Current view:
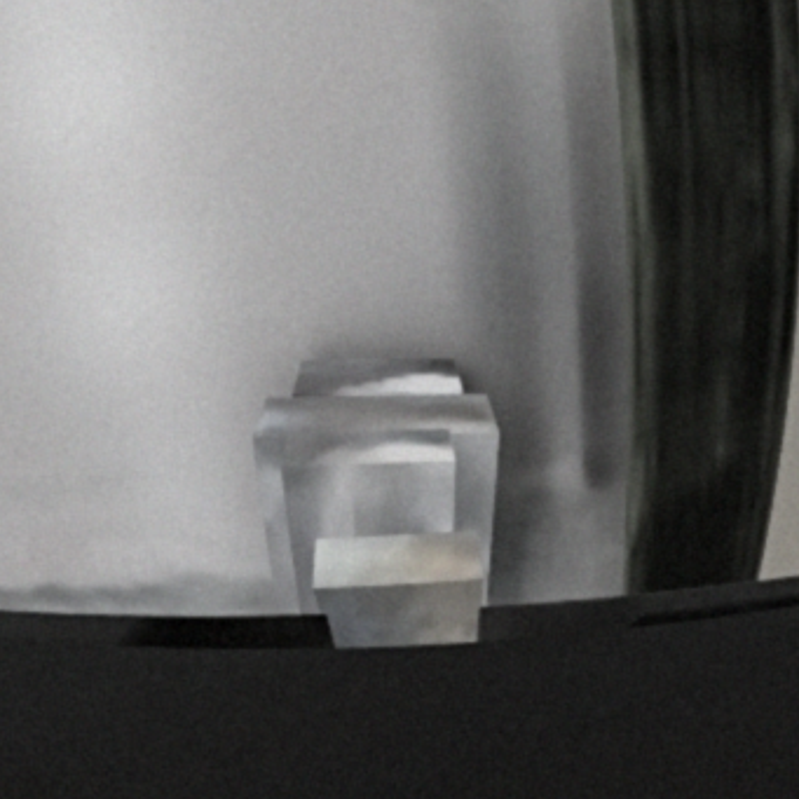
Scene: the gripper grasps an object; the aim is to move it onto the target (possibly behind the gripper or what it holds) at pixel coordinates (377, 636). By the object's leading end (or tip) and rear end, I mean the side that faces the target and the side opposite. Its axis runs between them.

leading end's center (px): (405, 610)
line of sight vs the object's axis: 57.4°
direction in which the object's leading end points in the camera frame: [-0.09, -0.69, 0.72]
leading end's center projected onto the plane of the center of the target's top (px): (403, 584)
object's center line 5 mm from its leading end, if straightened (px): (406, 630)

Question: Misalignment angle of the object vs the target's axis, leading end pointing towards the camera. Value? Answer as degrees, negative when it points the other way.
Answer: 14.6

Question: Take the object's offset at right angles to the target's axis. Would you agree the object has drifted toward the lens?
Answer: Yes

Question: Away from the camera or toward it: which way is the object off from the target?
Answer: toward

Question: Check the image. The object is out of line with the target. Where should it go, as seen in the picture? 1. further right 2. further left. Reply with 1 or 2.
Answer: 2

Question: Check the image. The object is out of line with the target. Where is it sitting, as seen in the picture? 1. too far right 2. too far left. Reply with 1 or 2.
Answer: 1

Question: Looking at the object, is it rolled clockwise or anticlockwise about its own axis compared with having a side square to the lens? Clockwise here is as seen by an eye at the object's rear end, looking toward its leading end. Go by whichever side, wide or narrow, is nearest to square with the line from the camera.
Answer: anticlockwise

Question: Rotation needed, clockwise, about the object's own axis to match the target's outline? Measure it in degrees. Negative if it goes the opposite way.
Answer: 3.1

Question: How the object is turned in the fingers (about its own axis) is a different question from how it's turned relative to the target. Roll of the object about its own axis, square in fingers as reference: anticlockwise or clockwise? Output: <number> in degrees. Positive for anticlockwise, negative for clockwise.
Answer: 1.2
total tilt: 14.7°
